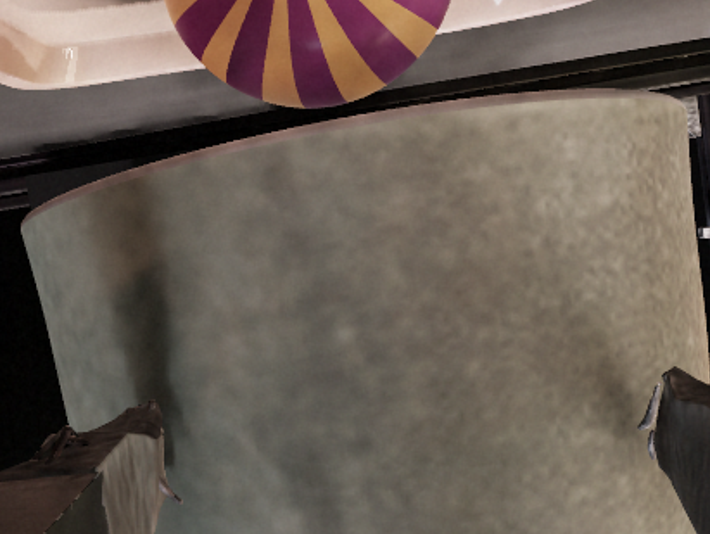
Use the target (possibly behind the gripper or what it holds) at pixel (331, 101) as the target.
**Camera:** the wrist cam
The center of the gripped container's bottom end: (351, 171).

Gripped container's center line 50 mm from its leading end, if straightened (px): (390, 423)
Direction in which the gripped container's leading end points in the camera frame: [-0.16, -0.99, 0.01]
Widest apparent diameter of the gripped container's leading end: 669 px
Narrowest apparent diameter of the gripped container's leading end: 94 px
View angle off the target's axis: 84.5°
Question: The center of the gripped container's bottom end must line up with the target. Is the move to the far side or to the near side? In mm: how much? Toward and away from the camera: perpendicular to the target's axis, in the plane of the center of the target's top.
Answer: Hard to tell from this view: probably between 6.0 mm to the near side and 8.0 mm to the far side. A closer look or another angle would help.
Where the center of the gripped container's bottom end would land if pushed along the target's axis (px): (340, 99)
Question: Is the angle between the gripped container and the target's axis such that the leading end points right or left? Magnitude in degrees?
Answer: Left, 0.6°
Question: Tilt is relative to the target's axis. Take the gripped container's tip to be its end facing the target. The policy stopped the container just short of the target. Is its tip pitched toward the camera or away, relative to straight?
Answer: Its tip is pitched away from the camera.
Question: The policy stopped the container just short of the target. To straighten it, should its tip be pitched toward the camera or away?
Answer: Its tip should be pitched toward the camera.
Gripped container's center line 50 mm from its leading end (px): (394, 427)
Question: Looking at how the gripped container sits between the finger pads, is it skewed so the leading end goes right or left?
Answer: Left
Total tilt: 6.0°
